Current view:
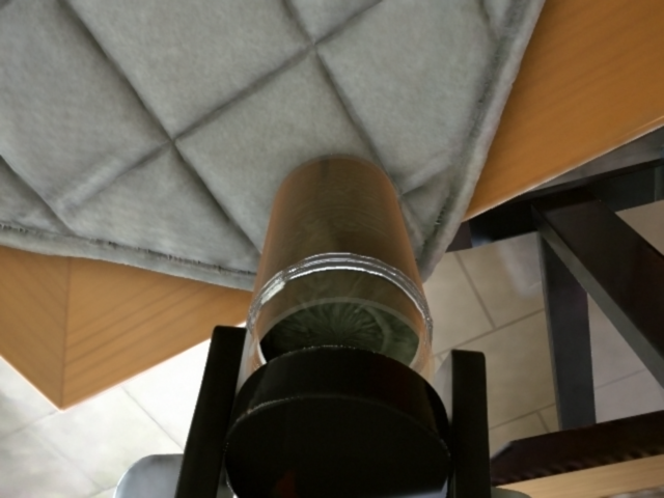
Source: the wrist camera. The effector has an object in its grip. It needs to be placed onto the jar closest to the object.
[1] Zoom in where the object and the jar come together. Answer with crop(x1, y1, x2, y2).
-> crop(220, 128, 590, 498)
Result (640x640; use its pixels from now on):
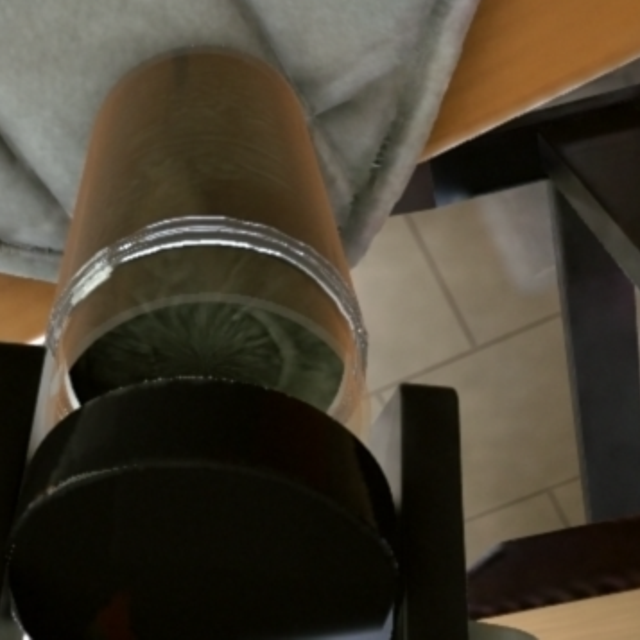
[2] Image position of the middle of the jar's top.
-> [208, 429]
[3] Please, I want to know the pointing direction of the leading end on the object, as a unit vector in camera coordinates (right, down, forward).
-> [0.08, -0.52, 0.85]
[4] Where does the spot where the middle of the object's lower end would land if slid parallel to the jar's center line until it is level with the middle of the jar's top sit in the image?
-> [206, 484]
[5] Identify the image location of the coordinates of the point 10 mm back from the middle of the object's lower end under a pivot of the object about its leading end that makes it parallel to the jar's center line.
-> [208, 583]
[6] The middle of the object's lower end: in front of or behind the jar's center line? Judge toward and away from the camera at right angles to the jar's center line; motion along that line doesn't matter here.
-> Behind
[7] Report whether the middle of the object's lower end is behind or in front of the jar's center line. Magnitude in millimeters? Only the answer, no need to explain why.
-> Behind, 9 mm
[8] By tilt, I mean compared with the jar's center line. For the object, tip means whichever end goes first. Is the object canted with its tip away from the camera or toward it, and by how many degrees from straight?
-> Tip toward the camera, 3°
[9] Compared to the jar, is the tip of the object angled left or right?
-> Right.
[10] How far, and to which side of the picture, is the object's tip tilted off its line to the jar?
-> 5° to the right
